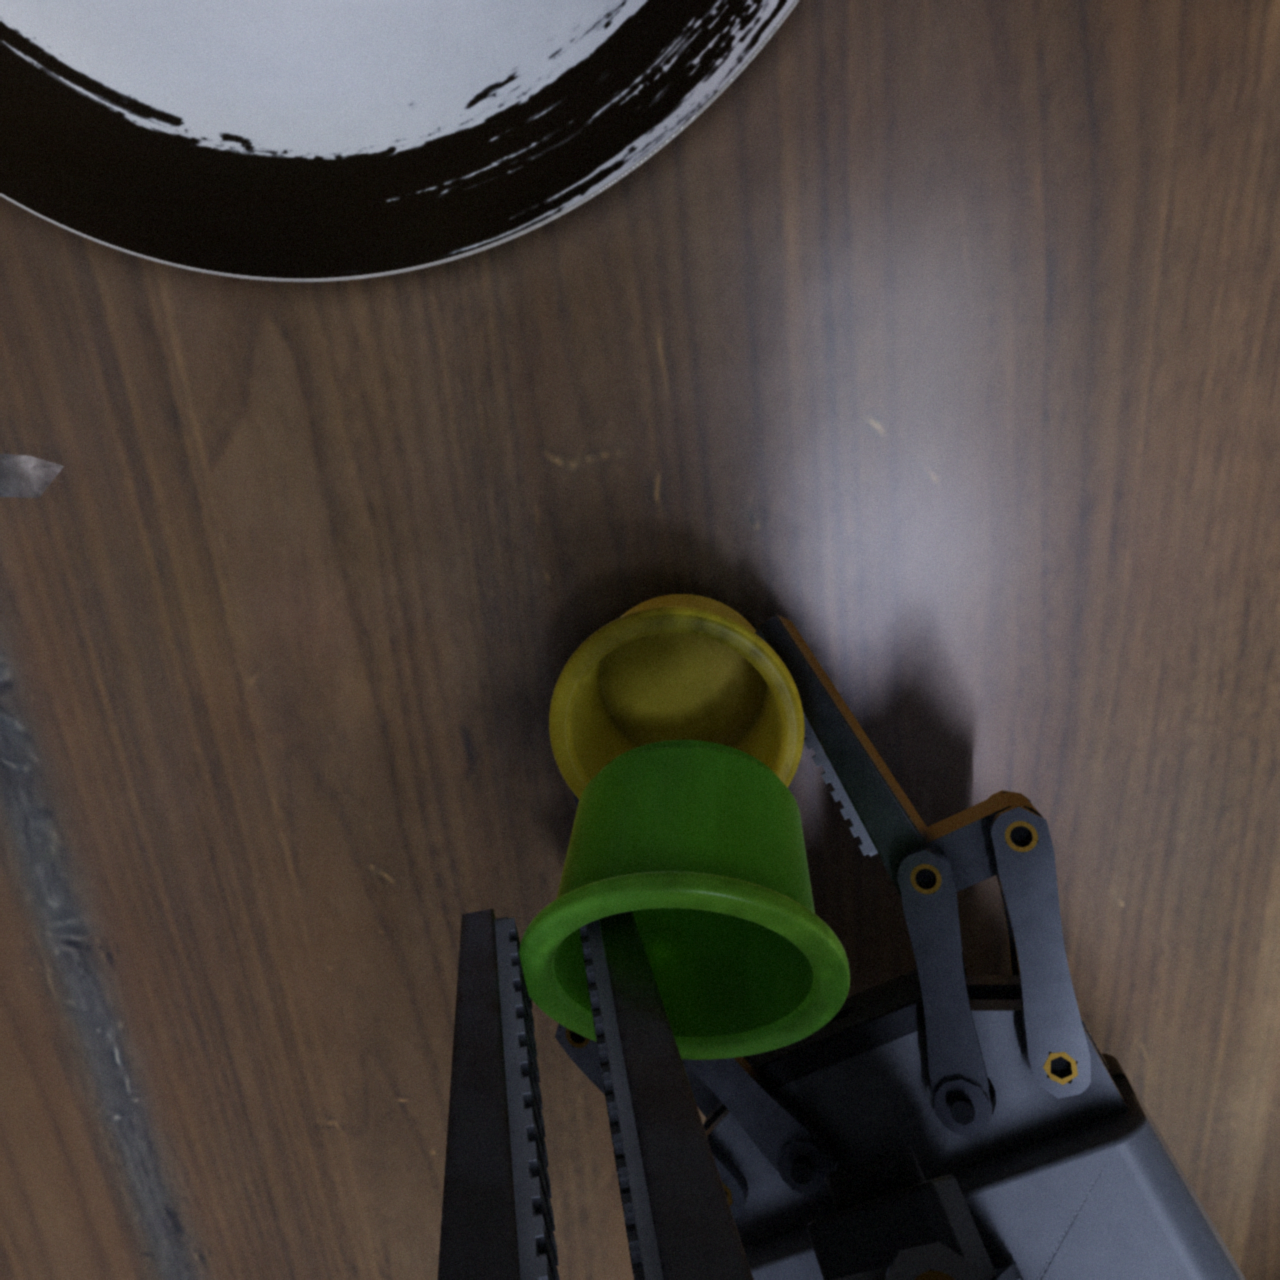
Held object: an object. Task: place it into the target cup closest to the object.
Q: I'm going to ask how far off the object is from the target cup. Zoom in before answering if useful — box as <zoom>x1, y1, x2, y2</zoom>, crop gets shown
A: <zoom>320, 470, 930, 1080</zoom>
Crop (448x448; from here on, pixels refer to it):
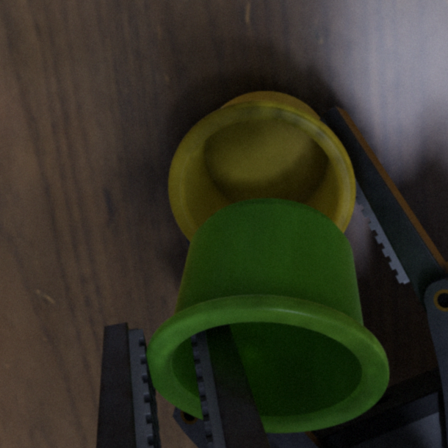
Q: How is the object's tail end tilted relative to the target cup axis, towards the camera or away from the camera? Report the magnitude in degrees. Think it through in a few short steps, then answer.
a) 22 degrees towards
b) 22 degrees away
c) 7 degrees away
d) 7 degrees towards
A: Leading end at (270, 247)
30 mm back along its center line: (266, 359)
If it were straight, that would be at (266, 320)
The difference has a component of 46.2 px away from the camera
At about 4.06 px/mm, that's 46.2 / 4.06 = 11.4 mm
Its tail end leans asin(11.4 / 30) = 22° that way, so its leading end points towards the camera
Answer: b
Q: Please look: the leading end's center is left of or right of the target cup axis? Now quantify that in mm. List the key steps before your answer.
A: Leading end at (270, 247), target cup at (260, 193)
Gap along the axis ≈ 31.5 mm
Pushed straight in, it lands at (273, 194)
Its miss has a component of 13.5 px right
Scale that way ≈ 3.45 px/mm
Offset = 13.5 / 3.45 = 3.9 mm
Answer: 3.9 mm right
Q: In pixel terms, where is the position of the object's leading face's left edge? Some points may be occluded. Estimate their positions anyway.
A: (197, 242)
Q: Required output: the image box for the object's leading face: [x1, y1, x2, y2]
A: [197, 197, 345, 291]
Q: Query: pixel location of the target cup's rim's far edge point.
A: (255, 262)
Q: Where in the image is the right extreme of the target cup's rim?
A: (338, 200)
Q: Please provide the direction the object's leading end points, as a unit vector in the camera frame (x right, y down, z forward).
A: [0.07, -0.65, 0.75]
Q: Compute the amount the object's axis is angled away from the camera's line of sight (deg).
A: 51
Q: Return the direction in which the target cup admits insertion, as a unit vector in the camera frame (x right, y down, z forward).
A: [0.08, -0.32, 0.94]
